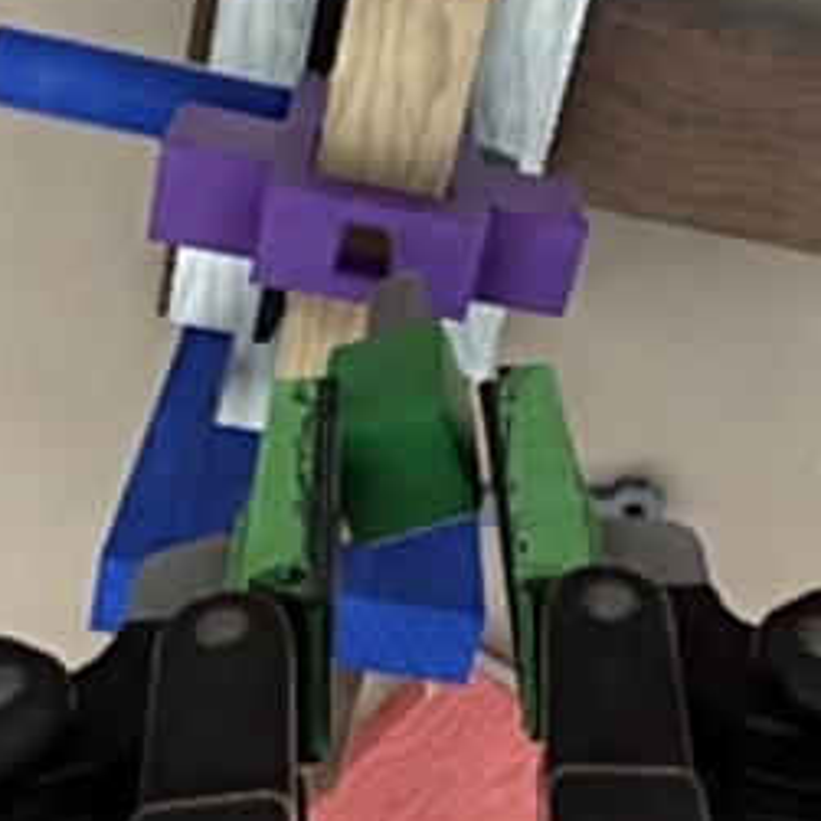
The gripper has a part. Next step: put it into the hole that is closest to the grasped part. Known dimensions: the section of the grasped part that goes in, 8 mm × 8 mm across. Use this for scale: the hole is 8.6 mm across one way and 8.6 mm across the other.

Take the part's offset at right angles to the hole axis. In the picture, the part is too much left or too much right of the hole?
Too much right
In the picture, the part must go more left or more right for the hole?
More left
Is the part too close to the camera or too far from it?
Too close
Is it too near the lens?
Yes
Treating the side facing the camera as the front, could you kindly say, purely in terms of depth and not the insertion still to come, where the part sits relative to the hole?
In front of it
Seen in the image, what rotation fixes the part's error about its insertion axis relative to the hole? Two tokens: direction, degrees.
clockwise 30.3
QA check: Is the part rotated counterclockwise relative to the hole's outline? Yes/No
Yes
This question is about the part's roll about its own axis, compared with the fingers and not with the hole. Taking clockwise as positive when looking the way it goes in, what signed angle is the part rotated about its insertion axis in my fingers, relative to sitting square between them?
-17.1°
